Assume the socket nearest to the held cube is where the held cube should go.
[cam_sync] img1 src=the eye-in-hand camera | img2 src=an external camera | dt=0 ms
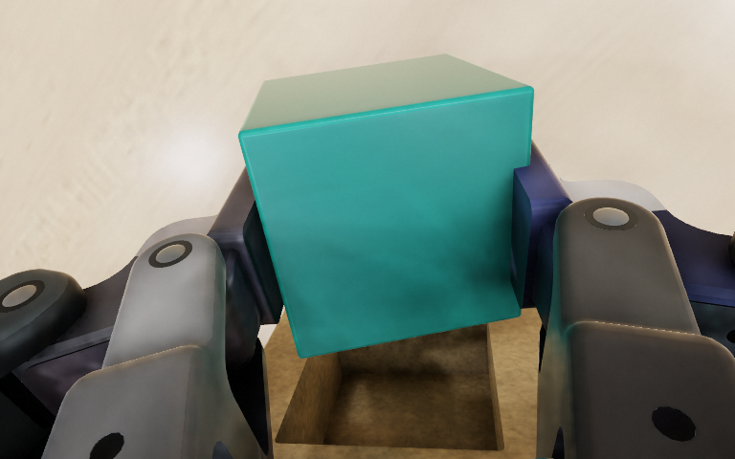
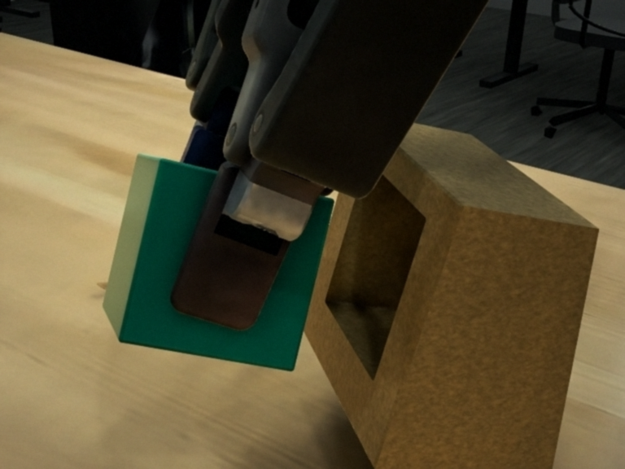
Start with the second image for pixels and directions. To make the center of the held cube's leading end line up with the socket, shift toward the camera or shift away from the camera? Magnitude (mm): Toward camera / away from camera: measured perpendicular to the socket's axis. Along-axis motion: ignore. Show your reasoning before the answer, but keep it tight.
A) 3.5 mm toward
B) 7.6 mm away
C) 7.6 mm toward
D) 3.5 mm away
The second image: leading end at (290, 273), socket at (369, 264)
The first image: leading end at (391, 275), socket at (395, 362)
Let g be the gap along the axis, d the offset away from the second image's camera, and s the offset downward in the second image
s ≈ 5.3 mm
In the second image it looks 21.1 mm out along the axis: 0.92 g + 0.4 d = 21.1
In the first image it looks 2.5 mm across the axis (right is positive): 0.98 d - 0.18 s = 2.5
Solving: g = 21.4 mm, d = 3.5 mm
Answer: A
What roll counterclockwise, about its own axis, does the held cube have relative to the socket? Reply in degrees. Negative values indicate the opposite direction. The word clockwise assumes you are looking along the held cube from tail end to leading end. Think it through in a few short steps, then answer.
Across its leading end, its midline runs from (271, 352) to (309, 192)
Matched to the socket, that would run from (266, 344) to (315, 198)
So it's rolled about 16° counterclockwise
Answer: 16
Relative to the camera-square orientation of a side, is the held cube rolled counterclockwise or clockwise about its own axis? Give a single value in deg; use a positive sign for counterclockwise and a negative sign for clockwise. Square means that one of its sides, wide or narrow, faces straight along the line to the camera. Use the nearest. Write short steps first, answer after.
Across its leading end, its midline runs from (271, 352) to (309, 192)
Square to the camera, that would run from (273, 354) to (307, 192)
So it's rolled about 6° clockwise
Answer: -6
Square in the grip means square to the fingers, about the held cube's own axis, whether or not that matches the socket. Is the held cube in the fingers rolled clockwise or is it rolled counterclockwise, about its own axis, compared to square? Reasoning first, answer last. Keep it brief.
Across its leading end, its midline runs from (271, 352) to (309, 192)
Square in the fingers, that would run from (267, 348) to (313, 195)
So it's rolled about 10° counterclockwise
Answer: counterclockwise
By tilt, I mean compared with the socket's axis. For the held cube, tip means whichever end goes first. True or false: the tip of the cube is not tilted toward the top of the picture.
True
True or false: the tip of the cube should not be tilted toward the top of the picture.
False
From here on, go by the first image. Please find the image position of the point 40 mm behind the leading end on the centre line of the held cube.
(372, 106)
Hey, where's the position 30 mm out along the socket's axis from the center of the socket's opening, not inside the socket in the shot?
(378, 257)
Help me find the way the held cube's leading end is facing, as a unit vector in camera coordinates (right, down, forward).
[0.12, 0.87, 0.48]
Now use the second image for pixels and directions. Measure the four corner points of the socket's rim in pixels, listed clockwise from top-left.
(367, 157), (426, 218), (373, 383), (324, 301)
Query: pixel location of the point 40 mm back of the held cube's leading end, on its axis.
(146, 243)
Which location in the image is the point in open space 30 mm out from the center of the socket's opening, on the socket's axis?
(267, 250)
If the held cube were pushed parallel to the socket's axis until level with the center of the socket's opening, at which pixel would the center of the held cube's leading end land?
(362, 282)
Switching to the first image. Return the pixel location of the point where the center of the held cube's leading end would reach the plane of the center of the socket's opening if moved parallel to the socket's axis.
(402, 345)
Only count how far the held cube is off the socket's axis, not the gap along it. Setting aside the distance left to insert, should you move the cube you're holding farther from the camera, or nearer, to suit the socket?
Nearer
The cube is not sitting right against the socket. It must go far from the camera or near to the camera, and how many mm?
Near to the camera, by 5.9 mm.
